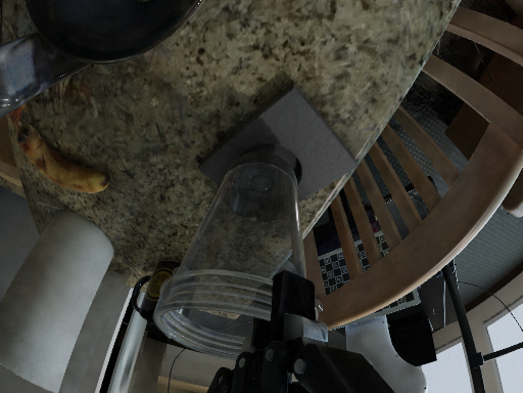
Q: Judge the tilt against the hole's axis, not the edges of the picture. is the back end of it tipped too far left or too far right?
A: left
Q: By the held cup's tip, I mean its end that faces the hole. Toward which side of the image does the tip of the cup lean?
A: Right
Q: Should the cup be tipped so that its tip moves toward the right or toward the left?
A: Its tip should move toward the left.
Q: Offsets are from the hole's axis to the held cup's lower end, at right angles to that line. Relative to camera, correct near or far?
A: Far
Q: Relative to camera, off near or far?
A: Near
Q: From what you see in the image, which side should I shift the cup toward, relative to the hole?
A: The right
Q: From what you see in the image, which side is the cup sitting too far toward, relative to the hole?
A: The left
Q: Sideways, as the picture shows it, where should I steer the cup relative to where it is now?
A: Further right
